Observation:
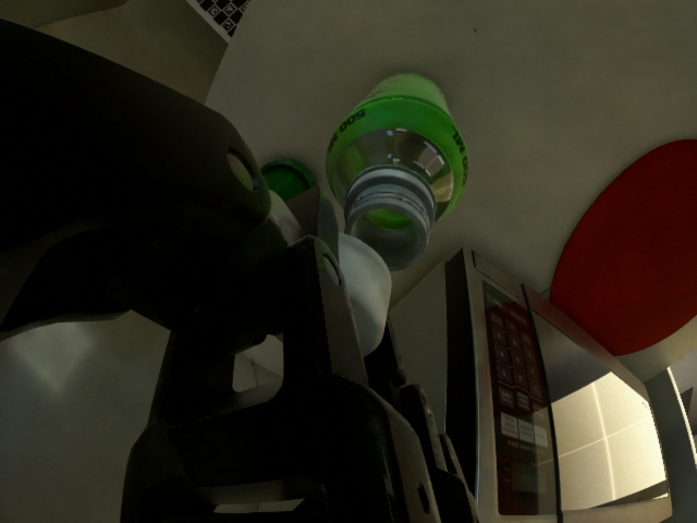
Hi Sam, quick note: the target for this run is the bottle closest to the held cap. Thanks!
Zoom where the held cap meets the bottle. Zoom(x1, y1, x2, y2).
zoom(240, 110, 500, 370)
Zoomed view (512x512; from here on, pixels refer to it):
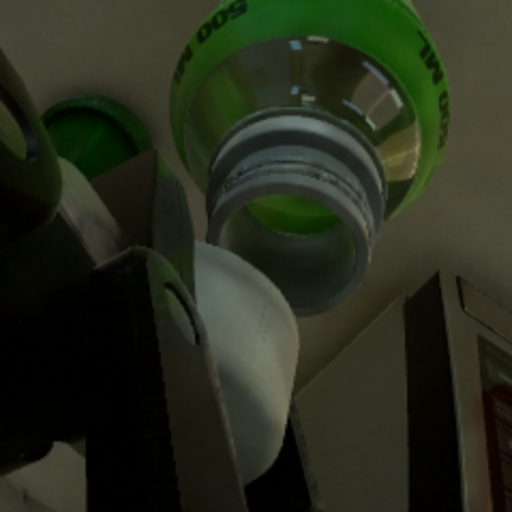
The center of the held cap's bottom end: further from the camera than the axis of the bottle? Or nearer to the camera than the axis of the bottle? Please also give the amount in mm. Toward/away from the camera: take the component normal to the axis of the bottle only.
Further, 2.8 mm
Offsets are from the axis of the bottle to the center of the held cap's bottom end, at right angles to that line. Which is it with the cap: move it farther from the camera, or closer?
Move it closer to the camera, 2.8 mm.
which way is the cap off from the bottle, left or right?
left
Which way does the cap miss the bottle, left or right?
left
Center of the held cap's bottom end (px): (187, 327)
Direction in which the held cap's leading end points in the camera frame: [0.21, -0.63, 0.75]
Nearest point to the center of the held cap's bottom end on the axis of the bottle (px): (271, 334)
